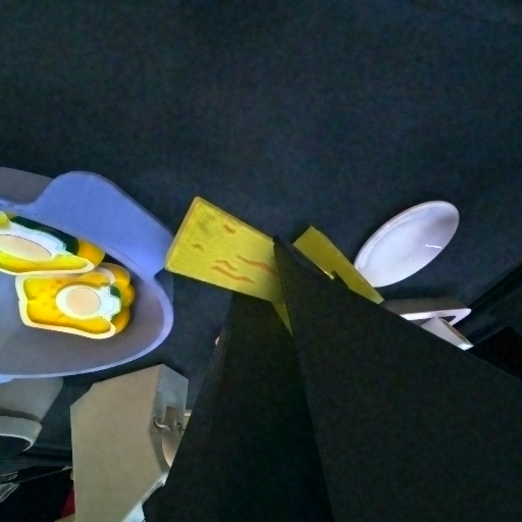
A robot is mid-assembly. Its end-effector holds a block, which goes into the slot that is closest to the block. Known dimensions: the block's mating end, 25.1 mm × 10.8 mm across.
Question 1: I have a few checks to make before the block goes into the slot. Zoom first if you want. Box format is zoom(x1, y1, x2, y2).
zoom(160, 130, 450, 420)
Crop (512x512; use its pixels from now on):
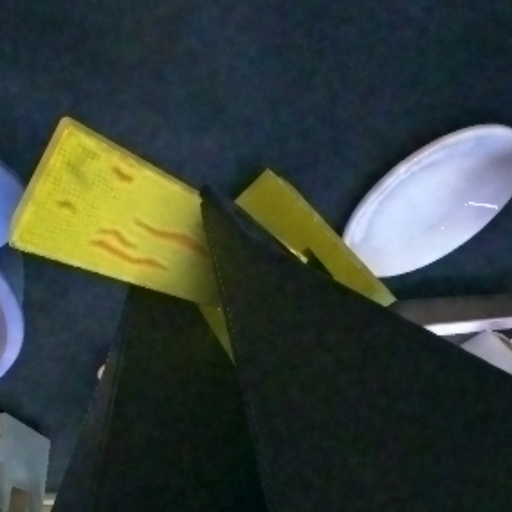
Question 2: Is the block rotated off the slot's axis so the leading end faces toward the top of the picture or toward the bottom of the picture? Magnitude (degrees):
4° down
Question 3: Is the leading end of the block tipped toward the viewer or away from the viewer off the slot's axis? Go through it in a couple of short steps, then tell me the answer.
Leading end at (273, 281)
50 mm back along its center line: (147, 226)
If it were straight, that would be at (164, 246)
The difference has a component of 25.3 px away from the viewer
At about 2.9 px/mm, that's 25.3 / 2.9 = 8.7 mm
Its tail end leans asin(8.7 / 50) = 10° that way, so its leading end points toward the viewer
Answer: toward
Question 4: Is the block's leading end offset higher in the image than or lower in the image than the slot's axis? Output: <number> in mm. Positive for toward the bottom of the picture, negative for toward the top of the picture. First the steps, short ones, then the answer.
Leading end at (273, 281), slot at (286, 286)
Gap along the axis ≈ 5.0 mm
Pushed straight in, it lands at (280, 283)
Its miss has a component of 1.1 px toward the top of the picture
Scale that way ≈ 3.02 px/mm
Offset = 1.1 / 3.02 = 0.4 mm
Answer: -0.4
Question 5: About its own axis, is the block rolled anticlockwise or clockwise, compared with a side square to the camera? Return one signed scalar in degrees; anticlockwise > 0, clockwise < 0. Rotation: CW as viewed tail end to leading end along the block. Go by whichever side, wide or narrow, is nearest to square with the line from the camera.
-17
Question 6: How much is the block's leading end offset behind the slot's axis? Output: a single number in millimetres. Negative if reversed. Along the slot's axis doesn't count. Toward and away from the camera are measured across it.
2.5
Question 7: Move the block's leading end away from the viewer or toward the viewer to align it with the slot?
toward
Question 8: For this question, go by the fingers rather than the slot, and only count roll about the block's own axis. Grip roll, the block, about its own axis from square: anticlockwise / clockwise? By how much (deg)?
15° anticlockwise
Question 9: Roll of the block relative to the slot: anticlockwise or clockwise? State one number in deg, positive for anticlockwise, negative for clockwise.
14
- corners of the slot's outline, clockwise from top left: (247, 294), (308, 246), (334, 277), (266, 326)
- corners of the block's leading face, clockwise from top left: (286, 241), (309, 259), (260, 322), (242, 300)
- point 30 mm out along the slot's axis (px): (237, 271)
